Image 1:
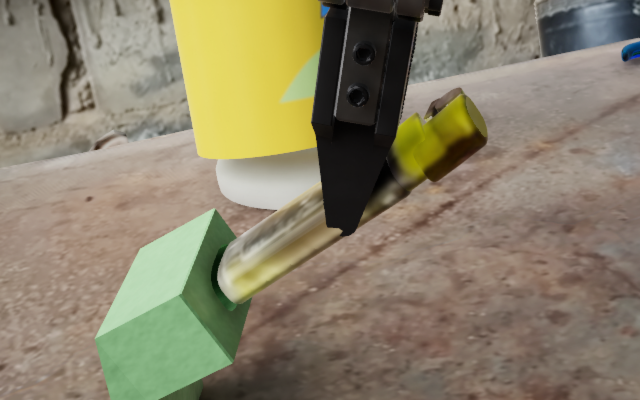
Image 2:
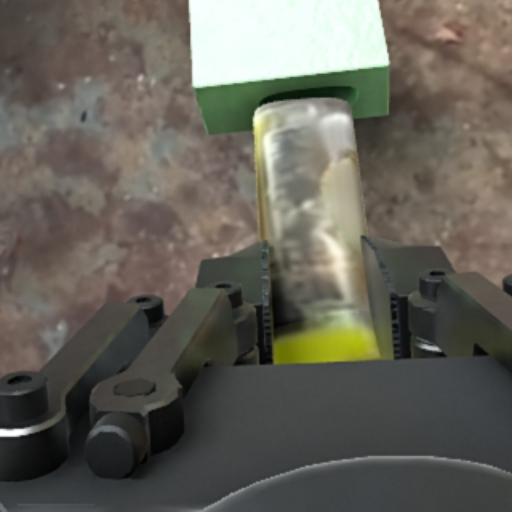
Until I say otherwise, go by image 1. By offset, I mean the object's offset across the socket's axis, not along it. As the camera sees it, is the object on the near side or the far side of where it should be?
the near side
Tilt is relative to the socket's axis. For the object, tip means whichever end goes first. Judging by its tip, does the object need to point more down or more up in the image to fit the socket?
up
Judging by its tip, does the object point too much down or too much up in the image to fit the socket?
down
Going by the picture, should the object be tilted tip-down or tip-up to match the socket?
tip-up
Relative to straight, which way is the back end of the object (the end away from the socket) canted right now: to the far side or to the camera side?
Camera side
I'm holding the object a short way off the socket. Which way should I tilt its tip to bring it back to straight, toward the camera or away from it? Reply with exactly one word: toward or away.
toward
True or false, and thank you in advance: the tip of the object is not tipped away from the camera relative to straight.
False
